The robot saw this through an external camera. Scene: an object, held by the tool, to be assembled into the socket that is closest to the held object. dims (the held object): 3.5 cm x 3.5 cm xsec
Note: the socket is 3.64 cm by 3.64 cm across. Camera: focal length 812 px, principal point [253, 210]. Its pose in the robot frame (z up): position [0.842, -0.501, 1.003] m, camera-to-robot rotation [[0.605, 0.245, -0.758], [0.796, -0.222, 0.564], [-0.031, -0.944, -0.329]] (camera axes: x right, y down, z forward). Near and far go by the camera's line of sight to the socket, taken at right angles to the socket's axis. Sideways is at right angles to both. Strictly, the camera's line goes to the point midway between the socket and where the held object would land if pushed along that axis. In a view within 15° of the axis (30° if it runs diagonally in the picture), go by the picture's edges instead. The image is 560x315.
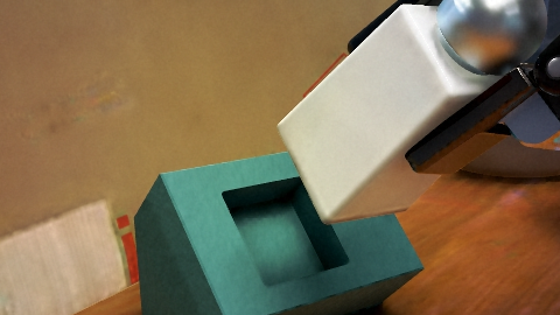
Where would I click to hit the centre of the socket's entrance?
[286, 228]
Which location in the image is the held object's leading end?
[341, 170]
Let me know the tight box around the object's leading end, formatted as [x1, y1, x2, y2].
[273, 120, 406, 227]
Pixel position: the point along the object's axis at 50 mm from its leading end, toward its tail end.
[446, 65]
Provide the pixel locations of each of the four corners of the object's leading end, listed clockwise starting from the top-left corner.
[273, 126], [357, 120], [406, 212], [322, 227]
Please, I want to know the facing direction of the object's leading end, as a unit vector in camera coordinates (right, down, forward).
[-0.47, 0.51, 0.72]
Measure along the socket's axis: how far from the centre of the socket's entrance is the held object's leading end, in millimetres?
37.2 mm
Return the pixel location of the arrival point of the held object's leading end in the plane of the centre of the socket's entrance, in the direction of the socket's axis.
[287, 229]
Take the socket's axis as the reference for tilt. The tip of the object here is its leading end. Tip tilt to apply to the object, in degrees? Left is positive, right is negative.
-2.5°
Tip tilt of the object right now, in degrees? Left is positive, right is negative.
+2.5°
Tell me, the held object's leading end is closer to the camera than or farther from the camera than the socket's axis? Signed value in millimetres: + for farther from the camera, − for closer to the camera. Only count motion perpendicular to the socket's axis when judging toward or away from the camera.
-0.1
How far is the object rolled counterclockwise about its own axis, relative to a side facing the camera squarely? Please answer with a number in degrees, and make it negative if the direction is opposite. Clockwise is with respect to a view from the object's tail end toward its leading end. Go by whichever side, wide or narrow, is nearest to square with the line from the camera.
-27.0
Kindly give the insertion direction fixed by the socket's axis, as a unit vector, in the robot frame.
[-0.70, 0.00, -0.71]
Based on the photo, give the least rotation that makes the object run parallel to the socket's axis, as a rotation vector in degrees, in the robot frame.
[3, -1, -3]
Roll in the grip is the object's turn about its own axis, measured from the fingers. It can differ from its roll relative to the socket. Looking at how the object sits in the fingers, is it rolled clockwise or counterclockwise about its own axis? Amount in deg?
Clockwise, 1.2°
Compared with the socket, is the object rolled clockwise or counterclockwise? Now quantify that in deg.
Clockwise, 1.6°
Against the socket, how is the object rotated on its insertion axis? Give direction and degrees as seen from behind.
Clockwise 1.6°
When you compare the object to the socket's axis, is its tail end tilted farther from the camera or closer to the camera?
Farther
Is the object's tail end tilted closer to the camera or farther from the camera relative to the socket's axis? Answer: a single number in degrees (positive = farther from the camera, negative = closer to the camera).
3.9
